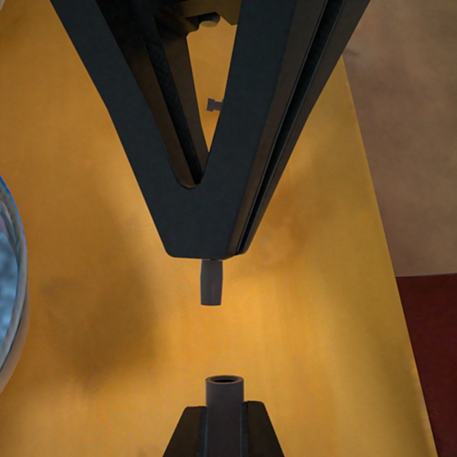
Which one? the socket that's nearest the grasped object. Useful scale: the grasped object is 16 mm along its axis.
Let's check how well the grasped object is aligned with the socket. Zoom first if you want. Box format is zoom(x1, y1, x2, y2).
zoom(110, 240, 290, 420)
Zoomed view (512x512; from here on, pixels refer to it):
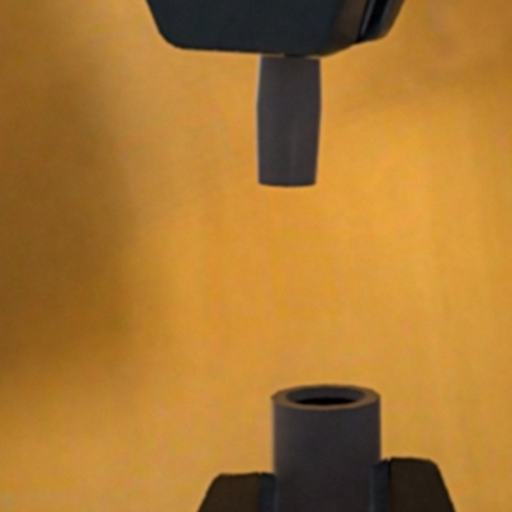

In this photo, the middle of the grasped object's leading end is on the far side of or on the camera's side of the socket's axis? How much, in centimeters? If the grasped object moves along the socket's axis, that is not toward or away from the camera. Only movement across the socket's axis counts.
0.15 cm to the camera's side

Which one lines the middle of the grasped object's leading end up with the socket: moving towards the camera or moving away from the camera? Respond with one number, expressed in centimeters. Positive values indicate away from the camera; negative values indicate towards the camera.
0.15

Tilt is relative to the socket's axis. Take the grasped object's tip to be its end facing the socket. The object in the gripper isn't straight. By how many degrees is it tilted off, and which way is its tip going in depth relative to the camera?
5°, tip away from the camera

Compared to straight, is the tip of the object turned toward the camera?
No

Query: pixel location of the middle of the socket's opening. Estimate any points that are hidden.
(324, 397)

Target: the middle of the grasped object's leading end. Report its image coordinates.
(287, 183)

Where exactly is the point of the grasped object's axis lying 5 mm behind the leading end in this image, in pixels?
(288, 118)

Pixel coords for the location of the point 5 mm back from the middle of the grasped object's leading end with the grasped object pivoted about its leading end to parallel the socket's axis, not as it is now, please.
(287, 118)

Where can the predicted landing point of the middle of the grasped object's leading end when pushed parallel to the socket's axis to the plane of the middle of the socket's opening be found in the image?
(285, 401)
